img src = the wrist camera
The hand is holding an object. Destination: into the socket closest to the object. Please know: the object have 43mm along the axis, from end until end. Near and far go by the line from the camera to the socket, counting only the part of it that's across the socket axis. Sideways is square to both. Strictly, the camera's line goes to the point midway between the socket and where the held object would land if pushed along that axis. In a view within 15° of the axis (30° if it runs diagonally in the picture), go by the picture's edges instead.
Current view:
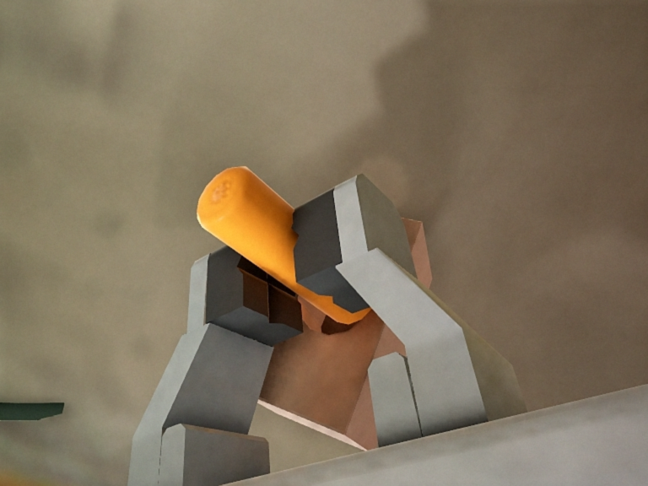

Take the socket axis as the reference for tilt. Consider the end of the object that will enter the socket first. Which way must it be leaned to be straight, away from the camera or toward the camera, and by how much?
Away from the camera, 16°
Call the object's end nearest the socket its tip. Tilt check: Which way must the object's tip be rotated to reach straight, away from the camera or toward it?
The tip must be rotated 16° away from the camera.
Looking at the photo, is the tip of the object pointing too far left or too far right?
It's pointing too far right.
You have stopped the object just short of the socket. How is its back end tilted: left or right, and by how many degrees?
Left, 15°
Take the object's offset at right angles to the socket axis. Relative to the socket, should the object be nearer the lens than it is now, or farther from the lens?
Farther
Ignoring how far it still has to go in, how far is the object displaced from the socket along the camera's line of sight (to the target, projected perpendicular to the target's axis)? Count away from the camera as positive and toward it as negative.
-4.6 mm
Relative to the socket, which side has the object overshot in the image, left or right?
Right
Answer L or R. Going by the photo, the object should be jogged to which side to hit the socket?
L
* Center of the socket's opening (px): (333, 298)
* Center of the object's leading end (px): (355, 300)
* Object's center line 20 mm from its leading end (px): (302, 257)
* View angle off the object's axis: 43°
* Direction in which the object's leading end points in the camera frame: [0.58, 0.50, 0.64]
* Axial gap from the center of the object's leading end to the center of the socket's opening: 2.5 mm
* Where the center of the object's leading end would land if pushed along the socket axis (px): (358, 304)
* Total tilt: 22°
